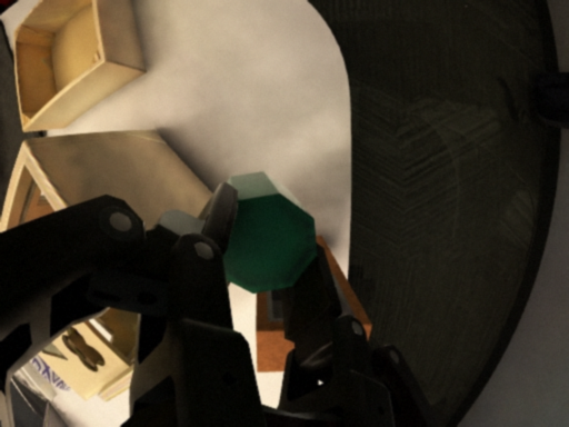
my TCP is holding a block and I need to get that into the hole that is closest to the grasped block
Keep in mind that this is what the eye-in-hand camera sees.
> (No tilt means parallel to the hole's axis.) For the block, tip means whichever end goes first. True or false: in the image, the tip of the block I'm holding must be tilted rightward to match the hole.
False

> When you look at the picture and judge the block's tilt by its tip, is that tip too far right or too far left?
The tip is too far right.

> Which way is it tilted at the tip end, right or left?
right

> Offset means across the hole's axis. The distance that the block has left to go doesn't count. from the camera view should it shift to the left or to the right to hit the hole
to the right

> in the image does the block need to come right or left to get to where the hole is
right

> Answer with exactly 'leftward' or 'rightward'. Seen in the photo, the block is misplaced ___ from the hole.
leftward

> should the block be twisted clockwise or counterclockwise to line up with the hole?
clockwise

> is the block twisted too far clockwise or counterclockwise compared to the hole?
counterclockwise

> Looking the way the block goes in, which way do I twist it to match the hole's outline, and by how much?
Clockwise, 7.2°

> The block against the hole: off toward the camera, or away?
toward the camera

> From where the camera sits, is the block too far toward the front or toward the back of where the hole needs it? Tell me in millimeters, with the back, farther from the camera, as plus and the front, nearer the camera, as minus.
-22 mm

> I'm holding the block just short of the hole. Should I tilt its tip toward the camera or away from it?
Toward the camera.

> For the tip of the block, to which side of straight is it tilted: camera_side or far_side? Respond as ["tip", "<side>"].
["tip", "far_side"]

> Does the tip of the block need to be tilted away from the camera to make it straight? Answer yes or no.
no
